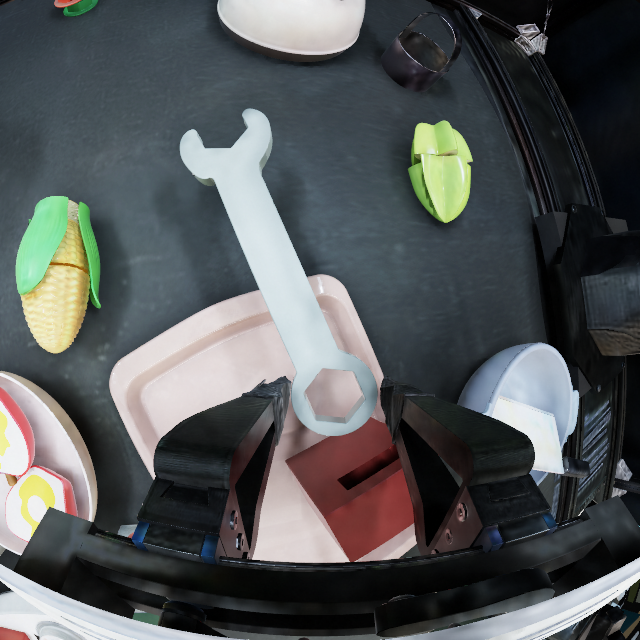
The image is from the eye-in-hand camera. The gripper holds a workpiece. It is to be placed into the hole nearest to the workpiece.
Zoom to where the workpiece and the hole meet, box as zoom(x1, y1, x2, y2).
zoom(180, 170, 570, 560)
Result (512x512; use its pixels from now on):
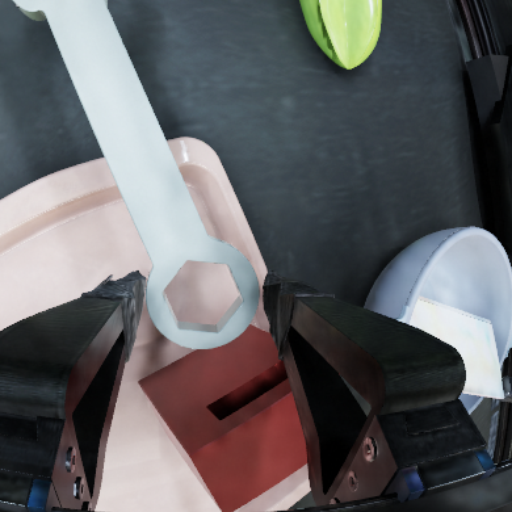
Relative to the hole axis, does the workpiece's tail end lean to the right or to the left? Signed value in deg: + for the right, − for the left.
-1
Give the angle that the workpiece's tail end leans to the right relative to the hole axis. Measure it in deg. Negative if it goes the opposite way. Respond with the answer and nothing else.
-1
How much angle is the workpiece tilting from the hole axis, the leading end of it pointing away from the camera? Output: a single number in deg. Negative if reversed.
-3
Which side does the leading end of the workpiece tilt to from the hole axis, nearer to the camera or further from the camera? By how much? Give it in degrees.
nearer, 3°
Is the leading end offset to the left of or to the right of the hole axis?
left
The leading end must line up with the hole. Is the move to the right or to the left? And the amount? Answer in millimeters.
right, 3.8 mm
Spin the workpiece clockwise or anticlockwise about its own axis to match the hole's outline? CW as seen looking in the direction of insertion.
anticlockwise
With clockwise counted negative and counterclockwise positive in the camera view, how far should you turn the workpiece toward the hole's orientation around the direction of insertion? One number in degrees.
+17°
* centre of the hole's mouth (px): [256, 387]
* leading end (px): [223, 340]
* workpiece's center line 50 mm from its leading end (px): [164, 208]
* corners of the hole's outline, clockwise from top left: [205, 406], [287, 356], [305, 366], [219, 421]
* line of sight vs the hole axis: 58°
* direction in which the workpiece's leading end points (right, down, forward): [0.41, 0.91, 0.03]
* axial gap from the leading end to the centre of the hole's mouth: 23.2 mm
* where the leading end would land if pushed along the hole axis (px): [246, 391]
